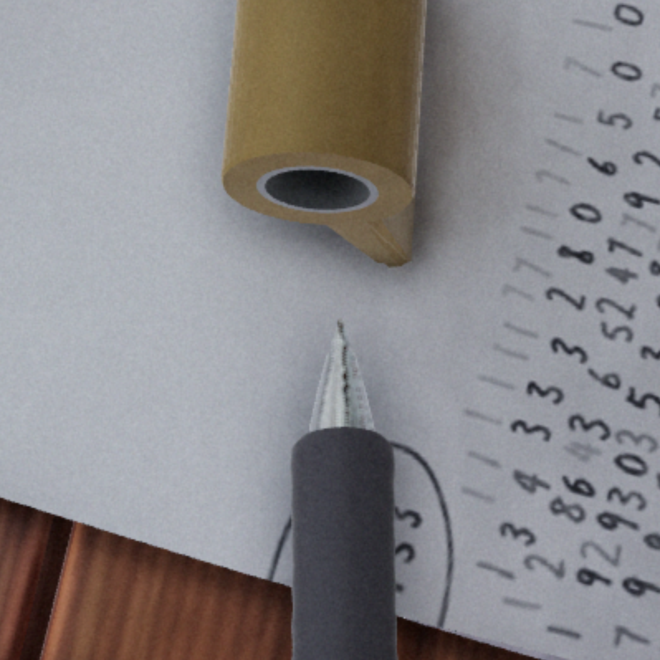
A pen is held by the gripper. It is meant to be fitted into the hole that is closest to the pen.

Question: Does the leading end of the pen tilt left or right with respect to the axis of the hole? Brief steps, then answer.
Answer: Leading end at (340, 318)
30 mm back along its center line: (343, 559)
If it were straight, that would be at (322, 568)
The difference has a component of 19.1 px right
At about 8.85 px/mm, that's 19.1 / 8.85 = 2.2 mm
Its back end leans asin(2.2 / 30) = 4° that way, so its leading end points left
Final answer: Left
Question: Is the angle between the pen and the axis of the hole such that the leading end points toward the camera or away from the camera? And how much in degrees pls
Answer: Away, 8°
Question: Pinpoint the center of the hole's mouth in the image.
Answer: (317, 190)
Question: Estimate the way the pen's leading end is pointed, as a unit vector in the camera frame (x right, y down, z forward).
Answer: [-0.01, -0.92, 0.40]
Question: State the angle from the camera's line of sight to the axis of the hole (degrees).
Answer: 68°
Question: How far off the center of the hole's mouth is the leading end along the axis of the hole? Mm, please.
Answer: 16.1 mm
